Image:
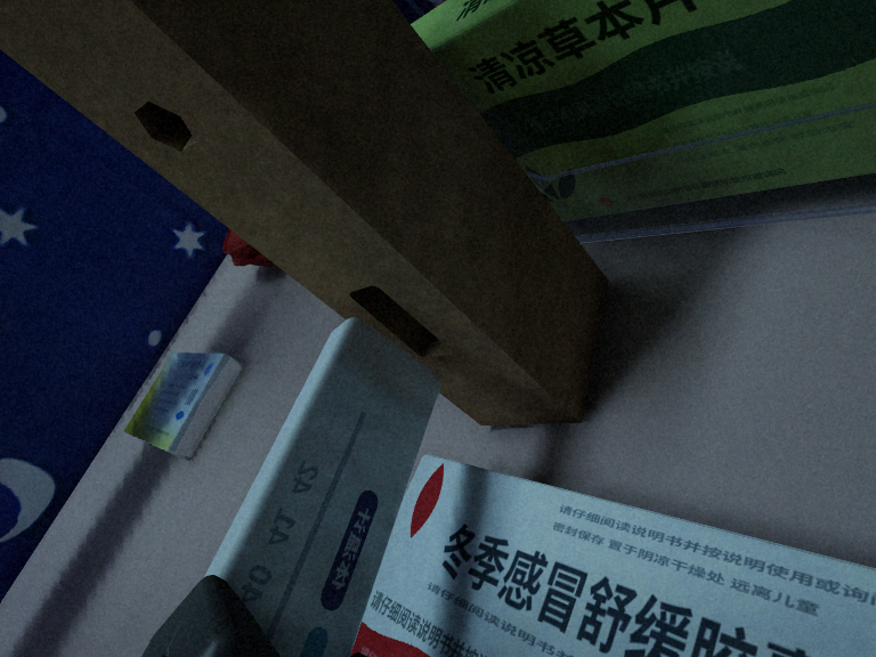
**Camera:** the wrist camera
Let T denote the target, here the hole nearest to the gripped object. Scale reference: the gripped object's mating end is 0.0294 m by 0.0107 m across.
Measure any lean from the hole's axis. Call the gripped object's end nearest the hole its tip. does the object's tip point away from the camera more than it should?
yes
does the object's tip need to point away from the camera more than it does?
no
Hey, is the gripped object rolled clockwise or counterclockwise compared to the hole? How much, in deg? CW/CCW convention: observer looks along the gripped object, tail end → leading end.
12° counterclockwise
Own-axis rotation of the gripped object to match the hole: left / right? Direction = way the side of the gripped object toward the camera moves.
right
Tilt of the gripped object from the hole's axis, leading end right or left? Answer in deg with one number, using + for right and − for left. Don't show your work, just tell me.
2
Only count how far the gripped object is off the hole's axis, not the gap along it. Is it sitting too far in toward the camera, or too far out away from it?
Too far out away from it
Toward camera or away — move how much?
3.6 mm toward the camera.
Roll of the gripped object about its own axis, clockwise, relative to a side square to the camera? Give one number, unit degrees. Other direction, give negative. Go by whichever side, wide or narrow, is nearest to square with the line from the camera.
24
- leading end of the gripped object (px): [390, 352]
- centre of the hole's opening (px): [401, 324]
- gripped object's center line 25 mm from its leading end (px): [353, 439]
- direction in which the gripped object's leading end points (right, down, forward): [0.27, -0.73, 0.62]
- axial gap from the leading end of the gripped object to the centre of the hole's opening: 6.2 mm
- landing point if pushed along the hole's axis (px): [398, 330]
